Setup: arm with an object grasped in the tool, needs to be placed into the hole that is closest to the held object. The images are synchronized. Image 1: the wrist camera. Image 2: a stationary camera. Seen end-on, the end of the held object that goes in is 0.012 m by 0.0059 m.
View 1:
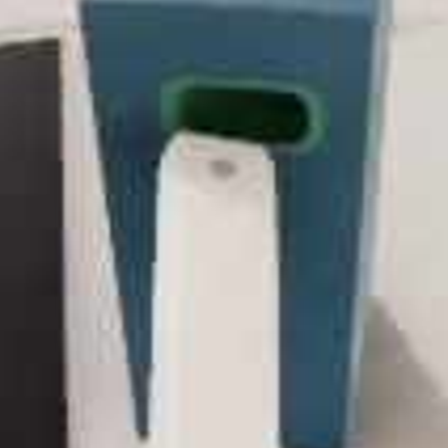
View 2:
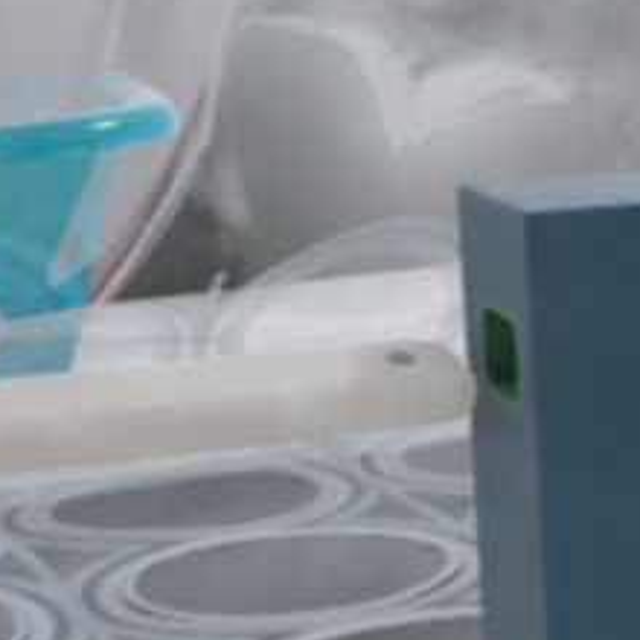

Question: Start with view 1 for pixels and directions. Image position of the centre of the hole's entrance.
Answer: [241, 115]

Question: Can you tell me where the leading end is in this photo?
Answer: [217, 148]

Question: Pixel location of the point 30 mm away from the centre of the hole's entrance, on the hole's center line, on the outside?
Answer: [197, 295]

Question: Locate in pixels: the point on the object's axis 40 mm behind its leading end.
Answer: [215, 405]

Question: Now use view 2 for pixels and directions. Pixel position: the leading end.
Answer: [463, 377]

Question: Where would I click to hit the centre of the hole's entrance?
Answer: [500, 353]

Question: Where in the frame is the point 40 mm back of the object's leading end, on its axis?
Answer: [77, 419]

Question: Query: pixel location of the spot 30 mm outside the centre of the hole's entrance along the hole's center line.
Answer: [206, 381]

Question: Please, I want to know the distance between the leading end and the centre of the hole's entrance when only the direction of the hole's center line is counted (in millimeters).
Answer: 3.5 mm

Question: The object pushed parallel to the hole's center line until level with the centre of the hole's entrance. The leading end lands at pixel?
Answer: [496, 374]

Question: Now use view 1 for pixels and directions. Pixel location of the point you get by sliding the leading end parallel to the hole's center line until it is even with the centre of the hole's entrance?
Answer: [222, 129]

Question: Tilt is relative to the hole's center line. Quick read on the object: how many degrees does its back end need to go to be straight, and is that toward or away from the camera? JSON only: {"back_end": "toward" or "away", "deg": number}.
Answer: {"back_end": "away", "deg": 3}

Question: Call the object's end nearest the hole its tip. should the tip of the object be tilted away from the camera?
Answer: no

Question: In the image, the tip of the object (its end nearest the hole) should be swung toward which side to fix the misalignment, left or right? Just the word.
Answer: right

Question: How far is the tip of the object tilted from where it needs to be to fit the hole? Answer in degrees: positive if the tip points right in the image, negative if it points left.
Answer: -8°

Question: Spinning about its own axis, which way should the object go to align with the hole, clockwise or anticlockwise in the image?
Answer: It should go anticlockwise.

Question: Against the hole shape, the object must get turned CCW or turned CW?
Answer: CCW

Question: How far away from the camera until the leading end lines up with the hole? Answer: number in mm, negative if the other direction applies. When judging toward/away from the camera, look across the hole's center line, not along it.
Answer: -2.9

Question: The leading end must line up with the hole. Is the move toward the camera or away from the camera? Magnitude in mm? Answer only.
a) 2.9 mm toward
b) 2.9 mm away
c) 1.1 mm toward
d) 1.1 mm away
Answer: a

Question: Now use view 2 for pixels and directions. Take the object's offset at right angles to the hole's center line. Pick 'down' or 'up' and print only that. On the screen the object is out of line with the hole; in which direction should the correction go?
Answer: up
